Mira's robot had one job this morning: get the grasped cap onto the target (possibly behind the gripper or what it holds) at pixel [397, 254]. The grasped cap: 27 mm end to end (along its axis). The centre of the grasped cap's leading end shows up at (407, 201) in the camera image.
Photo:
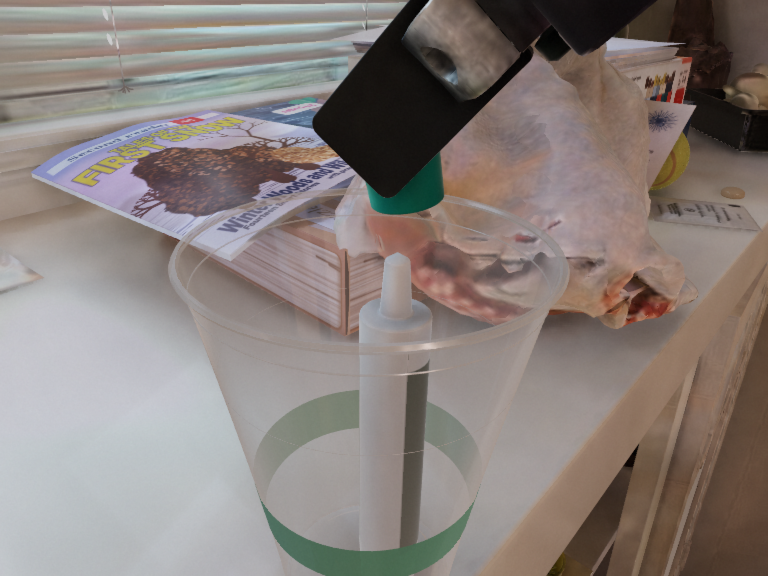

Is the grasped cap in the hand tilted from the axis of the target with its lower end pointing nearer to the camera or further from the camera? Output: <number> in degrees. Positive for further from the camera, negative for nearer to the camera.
-1
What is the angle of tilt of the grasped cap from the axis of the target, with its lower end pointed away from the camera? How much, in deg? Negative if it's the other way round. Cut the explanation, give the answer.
-1
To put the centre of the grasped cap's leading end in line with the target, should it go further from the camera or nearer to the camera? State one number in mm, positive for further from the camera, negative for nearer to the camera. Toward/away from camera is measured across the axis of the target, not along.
0
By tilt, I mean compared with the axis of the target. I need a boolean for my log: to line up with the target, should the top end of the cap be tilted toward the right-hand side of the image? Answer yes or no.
yes
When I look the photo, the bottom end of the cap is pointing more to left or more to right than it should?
right
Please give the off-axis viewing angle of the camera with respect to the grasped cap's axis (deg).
73
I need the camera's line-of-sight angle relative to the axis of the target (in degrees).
67
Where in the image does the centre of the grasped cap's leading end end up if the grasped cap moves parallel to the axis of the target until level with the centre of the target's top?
(405, 254)
